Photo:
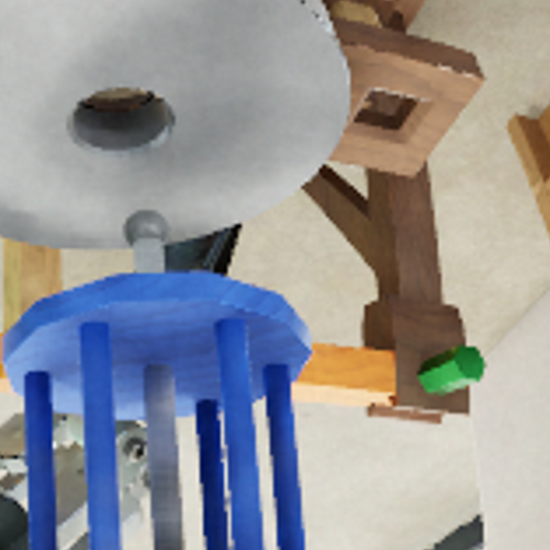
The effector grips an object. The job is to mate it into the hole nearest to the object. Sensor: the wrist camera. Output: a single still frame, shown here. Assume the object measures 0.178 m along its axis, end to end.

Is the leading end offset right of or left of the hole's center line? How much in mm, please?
right, 2 mm
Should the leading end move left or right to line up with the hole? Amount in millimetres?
left, 2 mm
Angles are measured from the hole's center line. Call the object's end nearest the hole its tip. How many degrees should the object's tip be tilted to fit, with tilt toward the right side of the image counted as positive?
-1.9°
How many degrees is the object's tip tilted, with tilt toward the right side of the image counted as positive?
1.9°
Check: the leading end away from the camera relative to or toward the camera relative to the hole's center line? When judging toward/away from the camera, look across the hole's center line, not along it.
away
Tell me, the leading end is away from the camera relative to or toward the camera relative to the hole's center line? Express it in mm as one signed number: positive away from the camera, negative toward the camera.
9
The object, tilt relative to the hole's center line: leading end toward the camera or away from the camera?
toward
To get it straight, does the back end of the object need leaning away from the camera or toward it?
Toward the camera
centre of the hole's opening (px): (121, 123)
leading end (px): (145, 212)
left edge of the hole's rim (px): (70, 129)
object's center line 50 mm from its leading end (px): (164, 471)
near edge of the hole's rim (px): (116, 89)
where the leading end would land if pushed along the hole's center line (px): (137, 155)
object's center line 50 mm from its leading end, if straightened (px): (173, 459)
